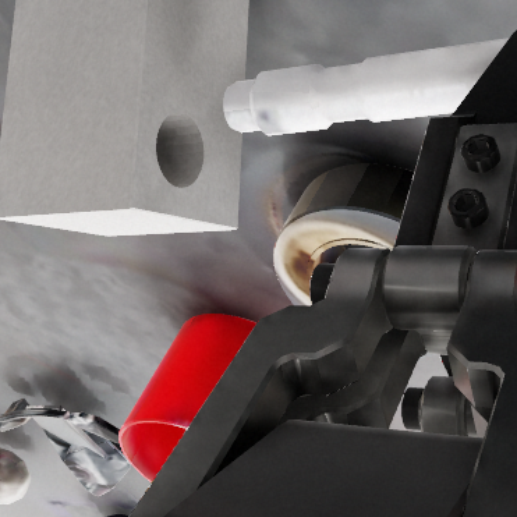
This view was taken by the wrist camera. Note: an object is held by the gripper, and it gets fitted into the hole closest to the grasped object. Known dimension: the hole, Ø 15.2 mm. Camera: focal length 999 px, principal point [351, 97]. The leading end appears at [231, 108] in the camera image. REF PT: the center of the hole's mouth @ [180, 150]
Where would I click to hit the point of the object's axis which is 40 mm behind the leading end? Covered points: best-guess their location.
[425, 82]
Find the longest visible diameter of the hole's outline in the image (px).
76 px
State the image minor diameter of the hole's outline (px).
48 px
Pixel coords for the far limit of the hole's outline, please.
[204, 146]
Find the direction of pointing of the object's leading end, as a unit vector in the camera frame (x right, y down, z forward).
[-0.94, 0.12, 0.33]
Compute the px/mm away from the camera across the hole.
3.2
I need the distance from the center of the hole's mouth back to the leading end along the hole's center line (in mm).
11.4 mm
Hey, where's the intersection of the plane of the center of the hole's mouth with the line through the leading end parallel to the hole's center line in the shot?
[186, 113]
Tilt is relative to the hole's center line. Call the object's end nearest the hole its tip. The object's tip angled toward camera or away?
toward
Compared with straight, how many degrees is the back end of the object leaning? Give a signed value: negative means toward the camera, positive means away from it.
+9.9°
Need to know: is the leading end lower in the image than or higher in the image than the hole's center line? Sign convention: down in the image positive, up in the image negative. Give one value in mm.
-7.2
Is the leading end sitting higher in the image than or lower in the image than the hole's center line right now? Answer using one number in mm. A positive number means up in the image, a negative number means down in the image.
7.2
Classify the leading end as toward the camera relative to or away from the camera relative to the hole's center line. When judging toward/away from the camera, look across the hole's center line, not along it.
Away
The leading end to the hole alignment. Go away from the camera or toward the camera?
Toward
